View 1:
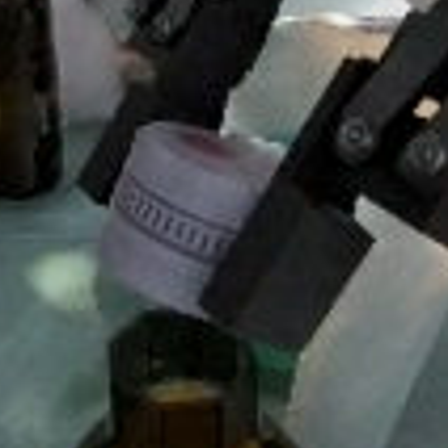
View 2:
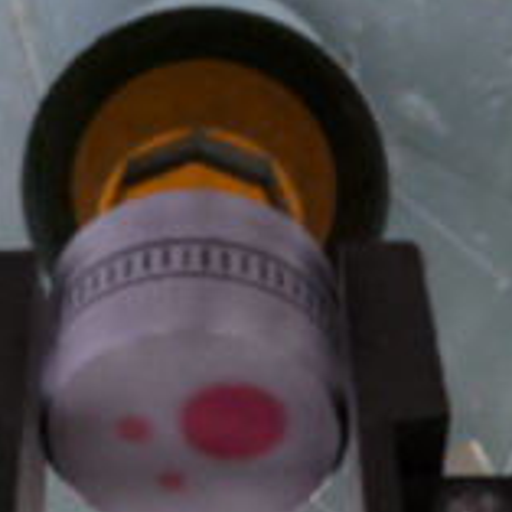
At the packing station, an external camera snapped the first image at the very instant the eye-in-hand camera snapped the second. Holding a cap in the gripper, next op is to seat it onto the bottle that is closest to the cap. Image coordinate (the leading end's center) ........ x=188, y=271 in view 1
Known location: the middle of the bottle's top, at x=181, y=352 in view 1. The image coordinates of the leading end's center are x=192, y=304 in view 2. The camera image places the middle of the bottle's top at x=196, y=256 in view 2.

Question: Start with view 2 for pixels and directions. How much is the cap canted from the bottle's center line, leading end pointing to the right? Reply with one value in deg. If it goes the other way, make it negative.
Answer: -1.6
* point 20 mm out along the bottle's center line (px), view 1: x=178, y=242
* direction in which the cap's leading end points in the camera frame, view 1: [-0.34, 0.93, 0.11]
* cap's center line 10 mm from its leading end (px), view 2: x=192, y=373
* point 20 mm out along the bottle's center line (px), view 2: x=190, y=304

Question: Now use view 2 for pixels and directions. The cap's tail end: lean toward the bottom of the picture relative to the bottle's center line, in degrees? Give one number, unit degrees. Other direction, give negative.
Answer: 25.5

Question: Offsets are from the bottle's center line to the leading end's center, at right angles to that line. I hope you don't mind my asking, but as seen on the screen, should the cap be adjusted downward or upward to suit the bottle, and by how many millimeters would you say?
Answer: Upward, 1.6 mm

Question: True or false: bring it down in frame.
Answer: False
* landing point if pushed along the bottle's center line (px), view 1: x=190, y=348
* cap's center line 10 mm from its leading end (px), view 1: x=211, y=210
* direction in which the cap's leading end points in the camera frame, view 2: [0.07, -0.55, 0.83]
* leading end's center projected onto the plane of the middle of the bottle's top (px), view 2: x=196, y=270

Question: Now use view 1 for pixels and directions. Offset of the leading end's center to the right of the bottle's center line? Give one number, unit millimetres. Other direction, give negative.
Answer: 1.4

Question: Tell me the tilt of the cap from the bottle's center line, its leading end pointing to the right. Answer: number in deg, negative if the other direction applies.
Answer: -21.6

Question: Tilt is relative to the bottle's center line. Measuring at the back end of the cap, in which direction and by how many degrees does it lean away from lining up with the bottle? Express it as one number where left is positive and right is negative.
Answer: -21.6°
